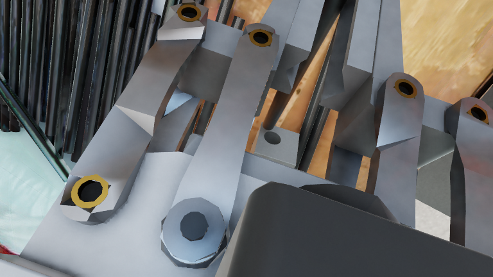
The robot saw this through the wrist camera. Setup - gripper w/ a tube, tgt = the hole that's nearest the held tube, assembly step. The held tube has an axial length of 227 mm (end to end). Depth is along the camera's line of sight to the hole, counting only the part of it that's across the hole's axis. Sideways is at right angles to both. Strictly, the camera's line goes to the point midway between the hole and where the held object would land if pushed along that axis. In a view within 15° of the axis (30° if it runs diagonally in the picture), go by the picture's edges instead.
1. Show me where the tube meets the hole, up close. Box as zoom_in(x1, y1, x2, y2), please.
zoom_in(210, 70, 310, 170)
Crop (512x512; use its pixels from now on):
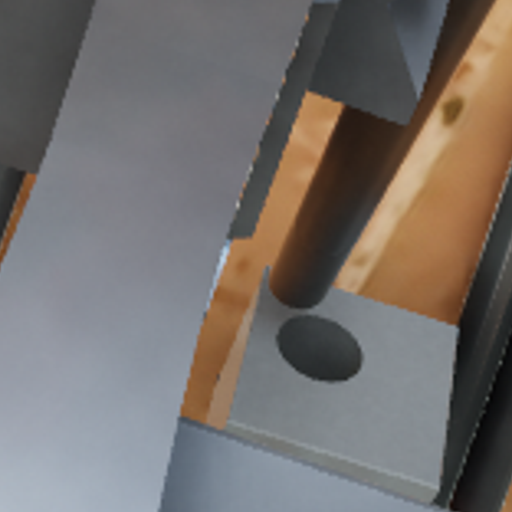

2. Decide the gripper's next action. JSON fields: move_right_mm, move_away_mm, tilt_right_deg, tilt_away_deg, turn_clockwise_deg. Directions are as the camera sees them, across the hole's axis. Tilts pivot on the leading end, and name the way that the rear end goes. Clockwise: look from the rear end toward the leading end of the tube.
{"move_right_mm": 9.0, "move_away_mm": -2.7, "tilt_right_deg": -2, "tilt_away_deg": 22, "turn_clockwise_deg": 0}
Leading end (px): x=298, y=283
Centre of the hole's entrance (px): x=320, y=348
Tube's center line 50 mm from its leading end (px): x=354, y=172
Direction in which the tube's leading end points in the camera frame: [-0.10, 0.30, 0.95]
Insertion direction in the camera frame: [-0.23, 0.61, 0.76]
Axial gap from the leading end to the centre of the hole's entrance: 10.9 mm
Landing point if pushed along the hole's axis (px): x=281, y=319
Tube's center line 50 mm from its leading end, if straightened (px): x=386, y=84
